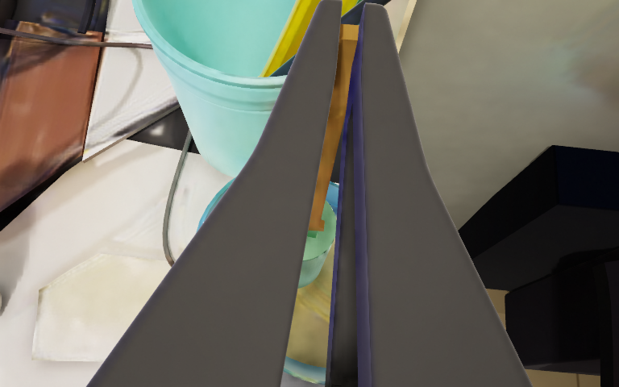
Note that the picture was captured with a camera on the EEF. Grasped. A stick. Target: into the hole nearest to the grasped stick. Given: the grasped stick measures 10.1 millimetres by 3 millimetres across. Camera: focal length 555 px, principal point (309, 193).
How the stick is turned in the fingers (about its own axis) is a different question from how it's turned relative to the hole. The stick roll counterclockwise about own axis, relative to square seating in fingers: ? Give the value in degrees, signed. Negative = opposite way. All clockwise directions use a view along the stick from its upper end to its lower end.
3
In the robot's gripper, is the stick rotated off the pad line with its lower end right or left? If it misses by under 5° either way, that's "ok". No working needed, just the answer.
ok
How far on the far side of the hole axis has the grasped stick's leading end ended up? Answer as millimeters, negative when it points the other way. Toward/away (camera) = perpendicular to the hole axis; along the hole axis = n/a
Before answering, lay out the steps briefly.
Lower end at (310, 226), hole at (299, 224)
Gap along the axis ≈ 6.2 mm
Pushed straight in, it lands at (309, 231)
Its miss has a component of 4.6 px to the near side
Scale that way ≈ 2.62 px/mm
Offset = 4.6 / 2.62 = 1.8 mm
So: -1.8
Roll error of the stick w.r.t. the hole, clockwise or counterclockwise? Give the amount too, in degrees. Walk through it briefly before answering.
Across its lower end, its midline runs from (296, 225) to (324, 227)
Matched to the hole, that would run from (296, 223) to (323, 229)
So it's rolled about 9° counterclockwise
So: counterclockwise, 9°
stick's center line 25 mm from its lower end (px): (314, 203)
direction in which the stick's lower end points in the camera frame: [-0.05, 0.34, 0.94]
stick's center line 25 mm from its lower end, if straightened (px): (316, 204)
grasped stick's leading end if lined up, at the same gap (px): (300, 219)
